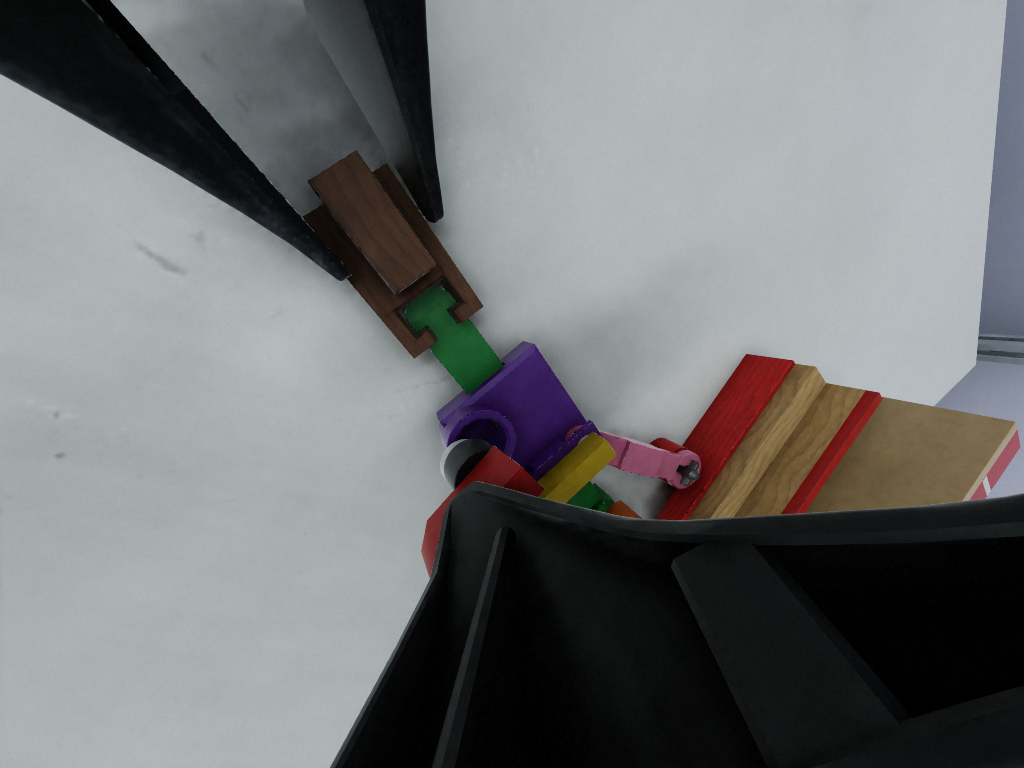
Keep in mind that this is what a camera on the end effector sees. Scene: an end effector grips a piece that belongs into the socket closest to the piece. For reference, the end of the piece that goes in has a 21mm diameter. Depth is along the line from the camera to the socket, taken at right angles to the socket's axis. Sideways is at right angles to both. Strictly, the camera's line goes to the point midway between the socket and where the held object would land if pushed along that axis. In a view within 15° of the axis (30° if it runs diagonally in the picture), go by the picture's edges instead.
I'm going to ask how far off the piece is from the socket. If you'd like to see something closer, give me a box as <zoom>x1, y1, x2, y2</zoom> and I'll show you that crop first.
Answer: <zoom>350, 380, 550, 580</zoom>
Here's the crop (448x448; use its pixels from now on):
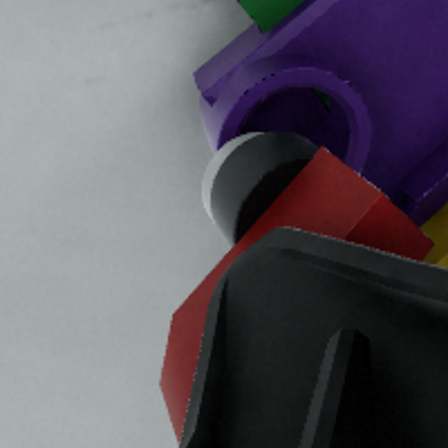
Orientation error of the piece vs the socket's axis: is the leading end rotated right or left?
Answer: Left
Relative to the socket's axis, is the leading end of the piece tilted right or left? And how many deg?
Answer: Left, 8 degrees
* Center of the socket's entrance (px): [297, 144]
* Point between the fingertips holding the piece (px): [348, 244]
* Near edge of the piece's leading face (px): [227, 139]
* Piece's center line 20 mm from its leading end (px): [283, 217]
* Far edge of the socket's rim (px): [323, 192]
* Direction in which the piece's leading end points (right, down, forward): [-0.44, -0.13, 0.89]
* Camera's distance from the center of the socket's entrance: 15.5 cm
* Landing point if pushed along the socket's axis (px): [246, 171]
